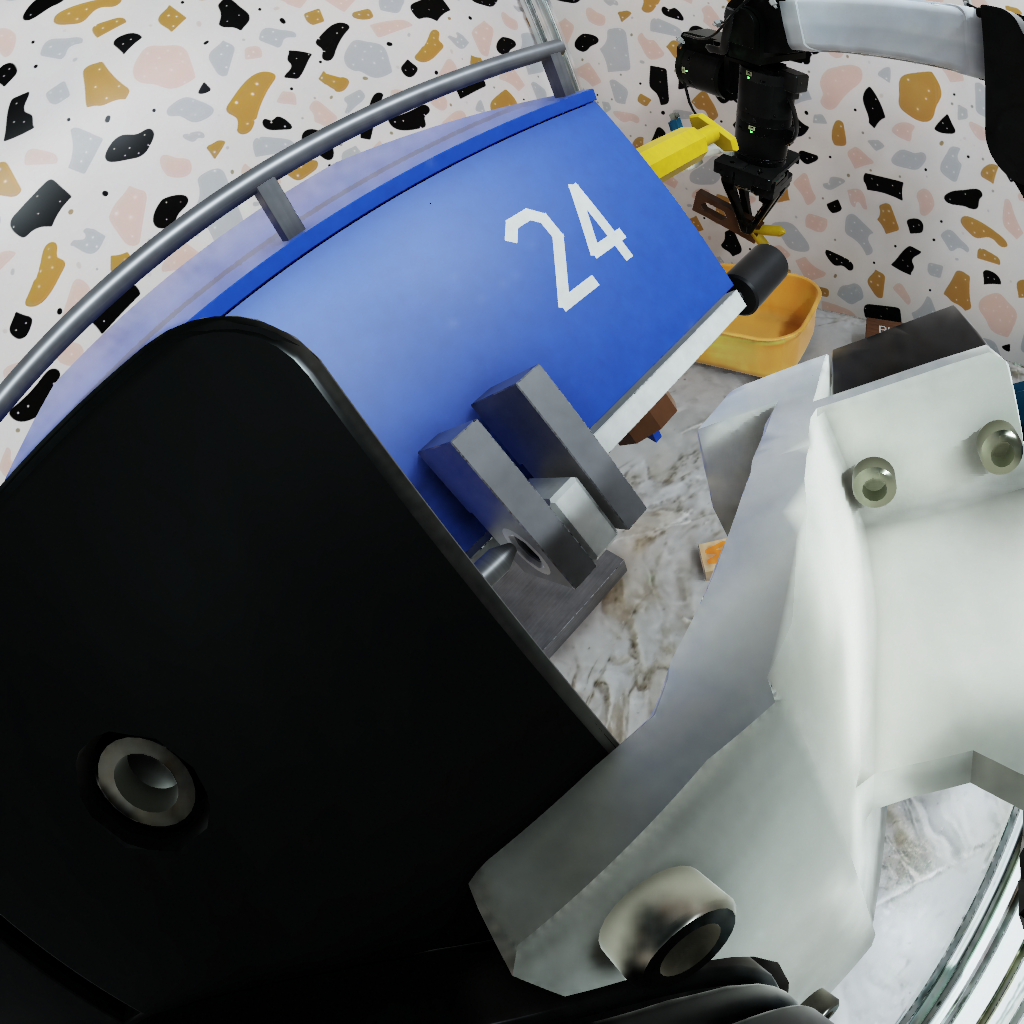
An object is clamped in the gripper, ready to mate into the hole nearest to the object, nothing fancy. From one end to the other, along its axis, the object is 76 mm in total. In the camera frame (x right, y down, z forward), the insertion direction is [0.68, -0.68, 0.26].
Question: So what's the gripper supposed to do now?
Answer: Swing the object's rear end 2° right and 5° away from the camera, pivoting on its leading end. Shift the object 3.1 mm right and 2.0 mm away from the camera. Then push it straight in.
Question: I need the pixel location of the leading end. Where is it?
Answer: (513, 546)
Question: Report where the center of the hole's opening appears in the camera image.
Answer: (526, 551)
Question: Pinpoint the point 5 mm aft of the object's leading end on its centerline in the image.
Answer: (498, 559)
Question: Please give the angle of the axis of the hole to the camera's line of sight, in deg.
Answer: 77°
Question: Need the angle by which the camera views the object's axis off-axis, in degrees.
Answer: 72°
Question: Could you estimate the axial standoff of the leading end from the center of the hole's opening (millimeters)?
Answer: 1.7 mm
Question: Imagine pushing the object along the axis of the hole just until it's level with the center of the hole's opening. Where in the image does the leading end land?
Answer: (518, 541)
